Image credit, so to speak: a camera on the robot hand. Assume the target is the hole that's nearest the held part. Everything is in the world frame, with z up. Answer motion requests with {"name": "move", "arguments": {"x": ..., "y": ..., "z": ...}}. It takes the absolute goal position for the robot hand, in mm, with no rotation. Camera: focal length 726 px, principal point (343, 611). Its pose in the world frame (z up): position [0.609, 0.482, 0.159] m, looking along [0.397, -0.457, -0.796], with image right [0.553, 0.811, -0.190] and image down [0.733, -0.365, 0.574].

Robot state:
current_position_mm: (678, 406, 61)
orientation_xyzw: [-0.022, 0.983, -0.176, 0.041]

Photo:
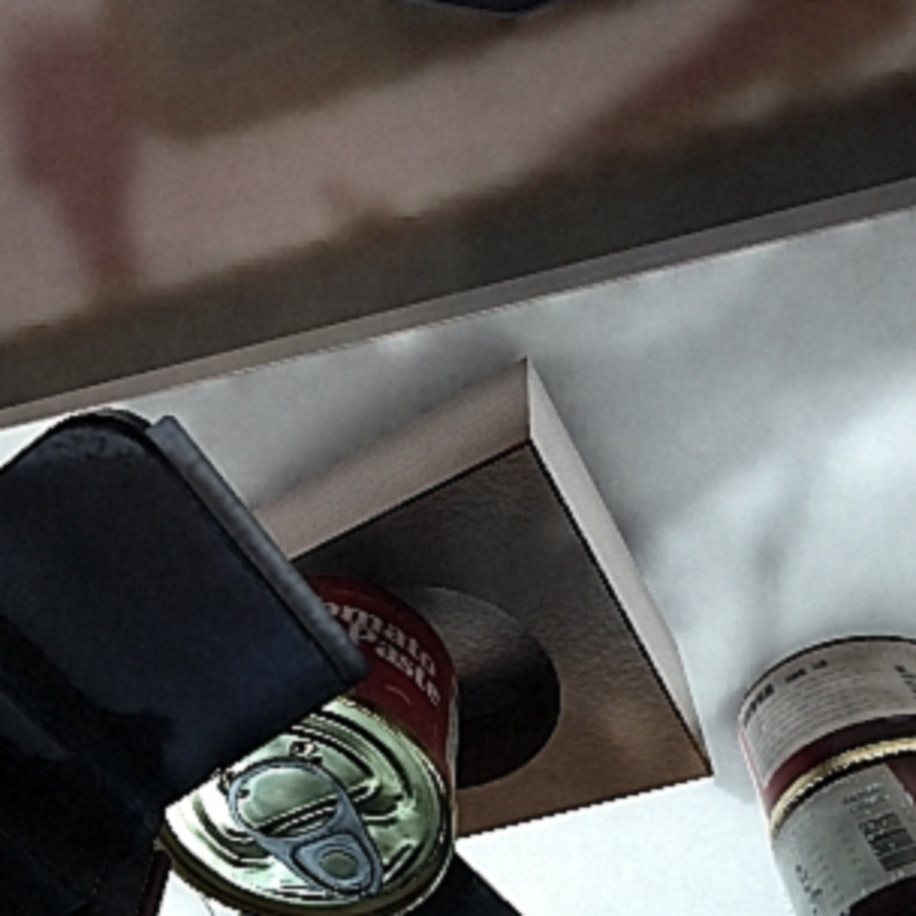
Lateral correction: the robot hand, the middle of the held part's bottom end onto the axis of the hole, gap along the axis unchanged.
{"name": "move", "arguments": {"x": 692, "y": 419, "z": 61}}
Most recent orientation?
[-0.022, 0.983, -0.176, 0.041]
